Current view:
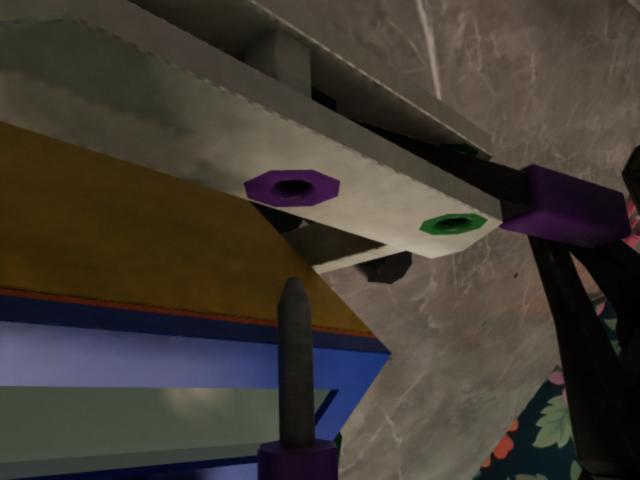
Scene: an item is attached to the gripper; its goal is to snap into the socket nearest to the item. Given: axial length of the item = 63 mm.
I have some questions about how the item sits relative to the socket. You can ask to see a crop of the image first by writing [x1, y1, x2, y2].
[110, 110, 480, 480]
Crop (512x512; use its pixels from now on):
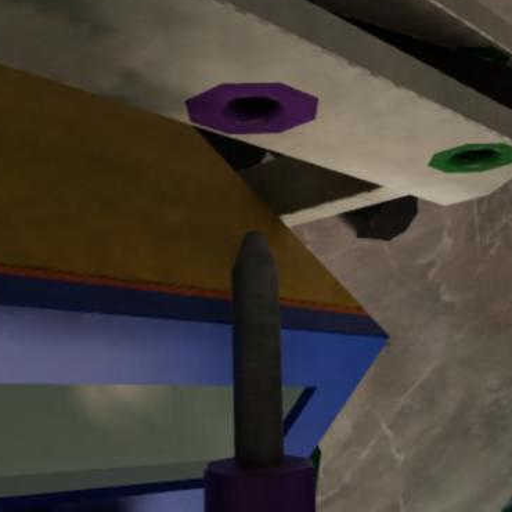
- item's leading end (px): (254, 231)
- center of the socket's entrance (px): (252, 110)
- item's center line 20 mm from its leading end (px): (257, 394)
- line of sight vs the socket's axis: 67°
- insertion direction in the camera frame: [-0.03, -0.95, 0.30]
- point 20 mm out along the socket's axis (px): (255, 260)
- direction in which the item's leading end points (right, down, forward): [-0.03, -0.98, 0.17]
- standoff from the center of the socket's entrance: 16.0 mm
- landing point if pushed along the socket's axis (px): (251, 115)
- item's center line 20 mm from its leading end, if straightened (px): (257, 394)
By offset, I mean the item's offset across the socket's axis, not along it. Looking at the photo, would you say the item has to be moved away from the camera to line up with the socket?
No
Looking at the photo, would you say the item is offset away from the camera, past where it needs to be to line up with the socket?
Yes
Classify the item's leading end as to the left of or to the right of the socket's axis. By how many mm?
left, 0.1 mm
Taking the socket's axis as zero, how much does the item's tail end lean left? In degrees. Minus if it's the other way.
0
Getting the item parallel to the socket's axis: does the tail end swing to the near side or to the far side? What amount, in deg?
near side, 8°
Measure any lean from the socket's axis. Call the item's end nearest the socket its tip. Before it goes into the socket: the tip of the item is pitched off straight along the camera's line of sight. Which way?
Toward the lens
